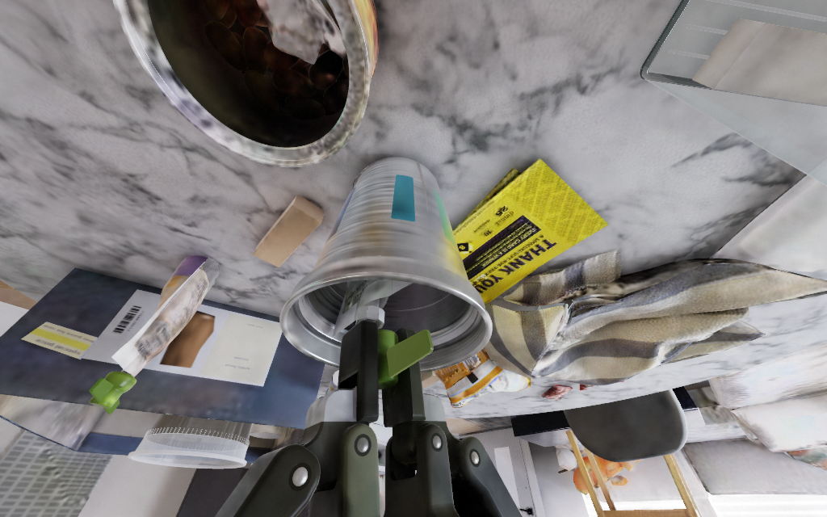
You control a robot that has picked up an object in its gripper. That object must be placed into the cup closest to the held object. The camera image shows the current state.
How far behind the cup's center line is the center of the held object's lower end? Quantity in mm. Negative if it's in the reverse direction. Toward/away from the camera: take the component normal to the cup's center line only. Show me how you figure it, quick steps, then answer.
Leading end at (377, 335), cup at (388, 337)
Gap along the axis ≈ 2.1 mm
Pushed straight in, it lands at (378, 331)
Its miss has a component of 5.8 px toward the viewer
Scale that way ≈ 1.01 px/mm
Offset = 5.8 / 1.01 = 5.7 mm
Answer: -5.7
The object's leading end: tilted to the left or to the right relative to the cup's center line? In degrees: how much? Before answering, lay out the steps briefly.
Leading end at (377, 335)
20 mm back along its center line: (382, 380)
If it were straight, that would be at (373, 380)
The difference has a component of 8.8 px to the right
At about 2.42 px/mm, that's 8.8 / 2.42 = 3.6 mm
Its tail end leans asin(3.6 / 20) = 10° that way, so its leading end points to the left
Answer: 10 degrees left
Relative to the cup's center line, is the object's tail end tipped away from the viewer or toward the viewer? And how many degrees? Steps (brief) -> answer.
If it were straight, the object would be seen about 63° from end-on
It's seen about 65° from end-on
Its tail end leans 65 - 63 = 2° away from the viewer, so its leading end points toward the viewer
Answer: 2 degrees away
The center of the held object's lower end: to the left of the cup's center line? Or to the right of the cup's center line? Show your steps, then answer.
Leading end at (377, 335), cup at (388, 337)
Gap along the axis ≈ 2.1 mm
Pushed straight in, it lands at (378, 331)
Its miss has a component of 10.2 px to the left
Scale that way ≈ 2.11 px/mm
Offset = 10.2 / 2.11 = 4.8 mm
Answer: Left
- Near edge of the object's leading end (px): (378, 326)
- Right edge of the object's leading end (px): (396, 333)
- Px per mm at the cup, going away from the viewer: 1.0
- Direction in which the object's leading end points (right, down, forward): [-0.17, -0.76, 0.63]
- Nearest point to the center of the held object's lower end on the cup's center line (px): (387, 342)
